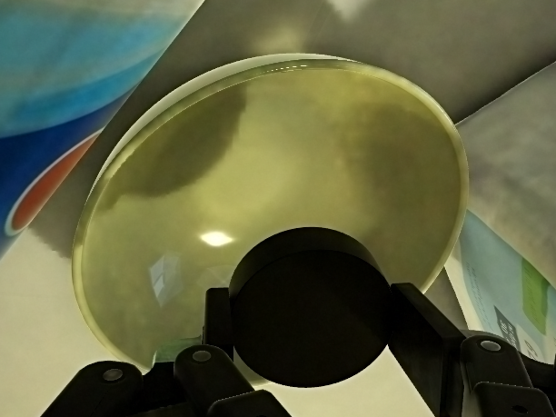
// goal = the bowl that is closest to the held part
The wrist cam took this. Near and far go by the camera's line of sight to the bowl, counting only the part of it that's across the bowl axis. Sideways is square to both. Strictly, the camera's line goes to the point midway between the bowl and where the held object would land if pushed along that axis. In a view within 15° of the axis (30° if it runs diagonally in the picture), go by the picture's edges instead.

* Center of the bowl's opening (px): x=283, y=256
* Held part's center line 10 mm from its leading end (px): x=310, y=314
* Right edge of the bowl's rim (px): x=461, y=167
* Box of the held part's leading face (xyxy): [228, 226, 382, 356]
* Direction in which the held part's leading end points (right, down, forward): [-0.04, -0.39, 0.92]
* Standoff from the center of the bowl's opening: 20 mm
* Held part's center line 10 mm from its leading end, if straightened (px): x=317, y=318
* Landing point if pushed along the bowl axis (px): x=284, y=254
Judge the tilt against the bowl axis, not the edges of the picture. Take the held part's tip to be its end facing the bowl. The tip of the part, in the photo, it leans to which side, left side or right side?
right
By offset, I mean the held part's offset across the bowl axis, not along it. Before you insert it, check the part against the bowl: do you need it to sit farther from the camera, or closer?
Farther
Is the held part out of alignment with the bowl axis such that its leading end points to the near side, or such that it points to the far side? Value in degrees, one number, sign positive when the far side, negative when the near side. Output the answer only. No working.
15
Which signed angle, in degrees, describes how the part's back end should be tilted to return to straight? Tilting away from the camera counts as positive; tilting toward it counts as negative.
+15°
